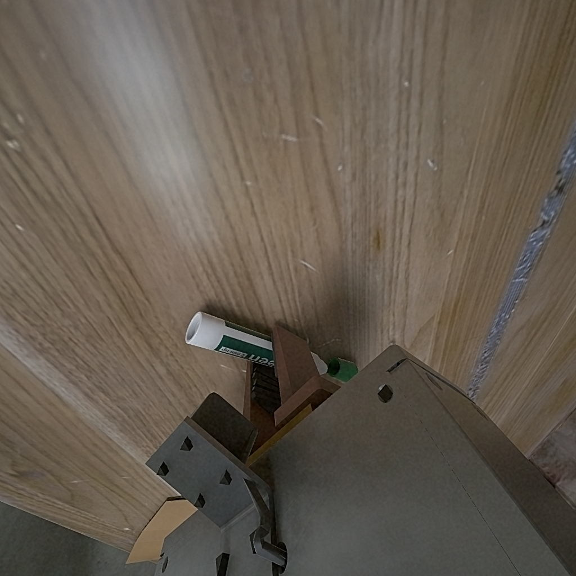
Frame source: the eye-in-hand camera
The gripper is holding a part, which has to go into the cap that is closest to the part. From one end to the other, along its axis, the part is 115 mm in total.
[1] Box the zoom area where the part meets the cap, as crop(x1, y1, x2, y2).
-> crop(280, 310, 380, 410)
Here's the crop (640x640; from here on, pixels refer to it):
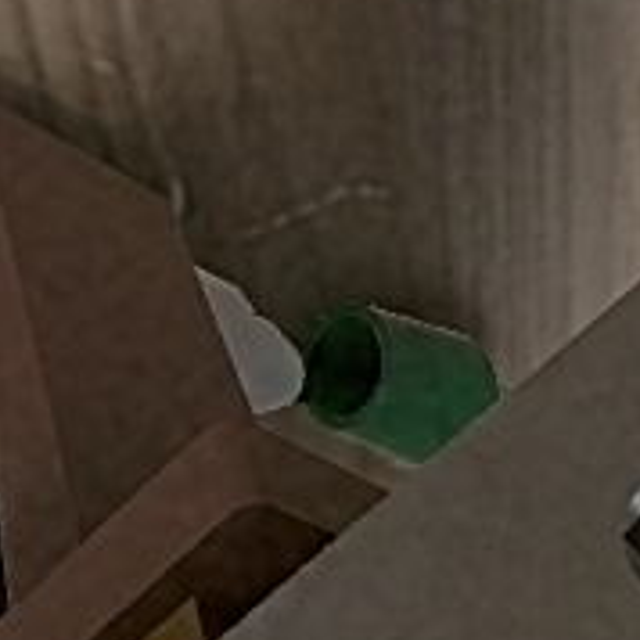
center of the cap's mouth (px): [343, 365]
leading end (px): [318, 388]
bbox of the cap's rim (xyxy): [307, 315, 380, 416]
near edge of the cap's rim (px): [378, 377]
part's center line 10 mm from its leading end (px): [266, 371]
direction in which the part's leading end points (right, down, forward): [0.74, 0.40, 0.55]
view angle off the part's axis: 40.3°
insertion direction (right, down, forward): [0.79, 0.41, 0.46]
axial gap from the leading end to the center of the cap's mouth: 1.3 mm
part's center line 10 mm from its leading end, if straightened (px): [261, 368]
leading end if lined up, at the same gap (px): [336, 362]
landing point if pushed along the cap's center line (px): [325, 391]
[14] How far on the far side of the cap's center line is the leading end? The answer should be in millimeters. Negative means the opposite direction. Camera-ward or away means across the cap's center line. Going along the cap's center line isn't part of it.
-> 1.7
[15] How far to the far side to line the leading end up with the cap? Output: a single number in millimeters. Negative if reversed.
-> -1.7
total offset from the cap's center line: 4.0 mm
